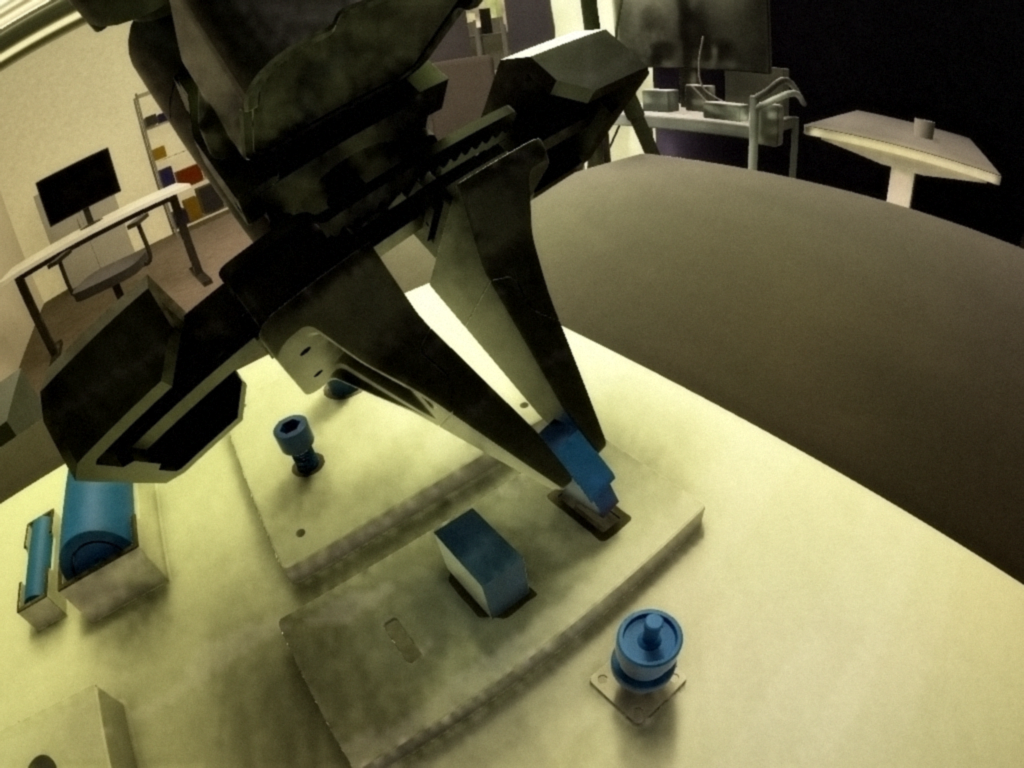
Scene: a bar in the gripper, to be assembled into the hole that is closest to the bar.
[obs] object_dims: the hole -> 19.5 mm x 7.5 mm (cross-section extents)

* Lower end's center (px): x=589, y=497
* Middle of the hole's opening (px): x=588, y=507
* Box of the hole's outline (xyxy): [556, 483, 621, 533]
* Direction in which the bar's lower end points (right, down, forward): [0.44, 0.75, 0.50]
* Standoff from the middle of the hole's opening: 0.38 cm
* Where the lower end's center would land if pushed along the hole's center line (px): x=589, y=505
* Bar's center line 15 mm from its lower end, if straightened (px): x=588, y=460
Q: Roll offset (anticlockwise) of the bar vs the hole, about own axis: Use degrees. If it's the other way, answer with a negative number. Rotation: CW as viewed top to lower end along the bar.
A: 0.3
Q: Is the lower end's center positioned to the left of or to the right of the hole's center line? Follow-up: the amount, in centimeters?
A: 0.02 cm right
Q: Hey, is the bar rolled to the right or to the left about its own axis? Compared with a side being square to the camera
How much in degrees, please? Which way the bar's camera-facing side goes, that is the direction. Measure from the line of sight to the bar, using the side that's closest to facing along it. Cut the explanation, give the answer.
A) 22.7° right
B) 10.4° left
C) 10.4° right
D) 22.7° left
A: A
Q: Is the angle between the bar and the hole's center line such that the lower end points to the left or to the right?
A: Right
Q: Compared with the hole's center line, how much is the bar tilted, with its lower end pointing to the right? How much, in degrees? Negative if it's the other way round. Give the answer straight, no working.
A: 19.6
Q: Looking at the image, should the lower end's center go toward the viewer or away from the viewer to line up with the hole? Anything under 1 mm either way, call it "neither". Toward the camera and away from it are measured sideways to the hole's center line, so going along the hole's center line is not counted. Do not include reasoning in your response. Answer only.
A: neither
